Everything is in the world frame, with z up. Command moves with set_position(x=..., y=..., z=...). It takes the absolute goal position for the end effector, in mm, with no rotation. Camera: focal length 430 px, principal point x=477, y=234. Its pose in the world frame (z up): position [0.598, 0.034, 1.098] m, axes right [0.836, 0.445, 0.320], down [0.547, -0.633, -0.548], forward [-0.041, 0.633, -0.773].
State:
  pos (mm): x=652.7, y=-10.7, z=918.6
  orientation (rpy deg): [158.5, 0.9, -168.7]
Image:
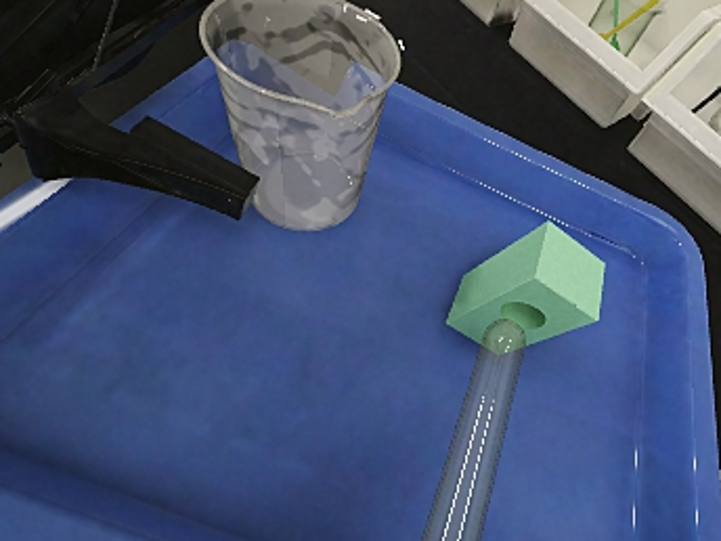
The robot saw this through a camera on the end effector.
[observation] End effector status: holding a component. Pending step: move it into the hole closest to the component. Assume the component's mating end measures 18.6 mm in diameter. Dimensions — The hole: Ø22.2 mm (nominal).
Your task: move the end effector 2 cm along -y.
set_position(x=652.7, y=-30.7, z=918.6)
